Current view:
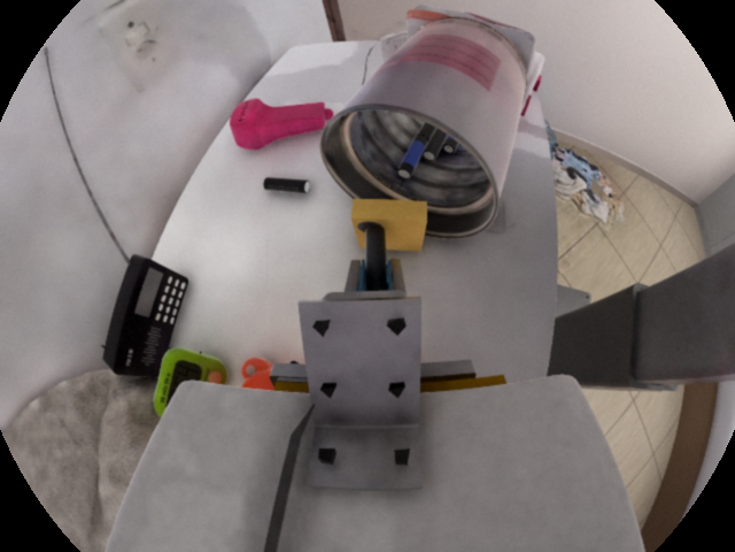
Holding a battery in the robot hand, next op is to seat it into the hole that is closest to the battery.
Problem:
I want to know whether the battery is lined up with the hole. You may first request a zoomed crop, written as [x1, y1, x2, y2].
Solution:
[320, 180, 440, 300]
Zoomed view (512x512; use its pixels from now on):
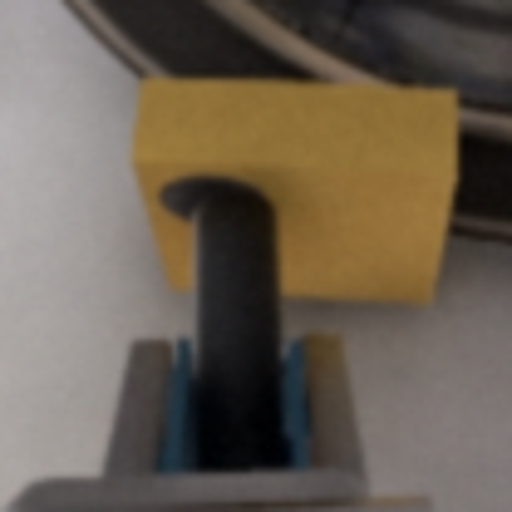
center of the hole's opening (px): (214, 202)
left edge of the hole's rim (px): (168, 197)
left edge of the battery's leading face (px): (194, 206)
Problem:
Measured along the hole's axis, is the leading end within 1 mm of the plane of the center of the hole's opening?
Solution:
yes
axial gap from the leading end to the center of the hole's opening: 0.6 mm
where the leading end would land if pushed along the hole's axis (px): (235, 204)
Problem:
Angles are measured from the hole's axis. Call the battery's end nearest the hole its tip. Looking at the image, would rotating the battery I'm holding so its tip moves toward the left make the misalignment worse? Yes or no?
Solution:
Yes
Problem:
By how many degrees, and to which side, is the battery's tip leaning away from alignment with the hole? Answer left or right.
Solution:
5 degrees, left
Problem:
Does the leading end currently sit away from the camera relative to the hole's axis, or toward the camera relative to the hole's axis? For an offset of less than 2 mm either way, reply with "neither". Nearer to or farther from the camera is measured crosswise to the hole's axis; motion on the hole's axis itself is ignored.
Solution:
neither
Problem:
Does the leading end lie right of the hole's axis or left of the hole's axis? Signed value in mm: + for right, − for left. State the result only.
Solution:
3.5
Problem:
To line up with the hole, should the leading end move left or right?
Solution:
left
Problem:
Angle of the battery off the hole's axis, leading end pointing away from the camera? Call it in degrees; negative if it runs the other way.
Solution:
8
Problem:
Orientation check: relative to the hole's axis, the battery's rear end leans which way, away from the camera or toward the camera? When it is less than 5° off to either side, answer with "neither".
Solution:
toward
